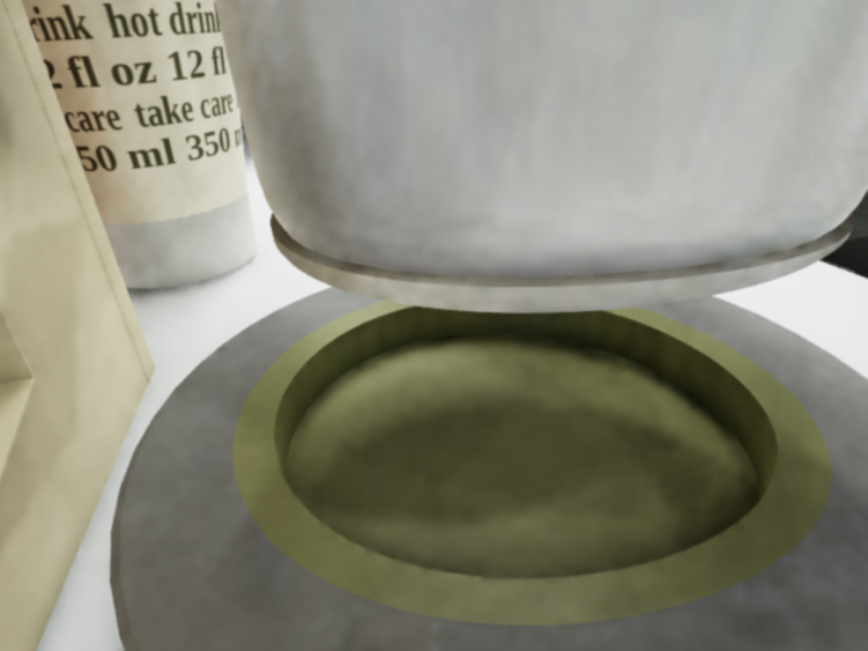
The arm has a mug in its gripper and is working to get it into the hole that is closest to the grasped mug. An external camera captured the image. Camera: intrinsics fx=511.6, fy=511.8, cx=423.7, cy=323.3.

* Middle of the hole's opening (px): (510, 395)
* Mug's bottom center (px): (536, 203)
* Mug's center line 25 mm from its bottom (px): (545, 23)
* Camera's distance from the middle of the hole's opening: 9.8 cm
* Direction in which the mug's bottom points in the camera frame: [0.07, 0.86, 0.51]
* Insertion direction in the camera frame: [0.05, 0.87, 0.50]
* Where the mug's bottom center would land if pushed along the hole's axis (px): (525, 379)
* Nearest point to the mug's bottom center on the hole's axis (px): (518, 214)

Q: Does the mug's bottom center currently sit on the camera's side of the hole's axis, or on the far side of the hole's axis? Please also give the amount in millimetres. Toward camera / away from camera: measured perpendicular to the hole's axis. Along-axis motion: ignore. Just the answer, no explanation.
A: Far side, 5.6 mm

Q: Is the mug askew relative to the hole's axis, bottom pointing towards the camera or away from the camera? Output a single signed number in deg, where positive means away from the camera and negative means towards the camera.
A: +1

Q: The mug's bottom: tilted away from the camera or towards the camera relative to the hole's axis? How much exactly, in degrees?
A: Away, 1°

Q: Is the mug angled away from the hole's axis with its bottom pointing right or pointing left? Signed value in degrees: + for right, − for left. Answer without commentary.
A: +1
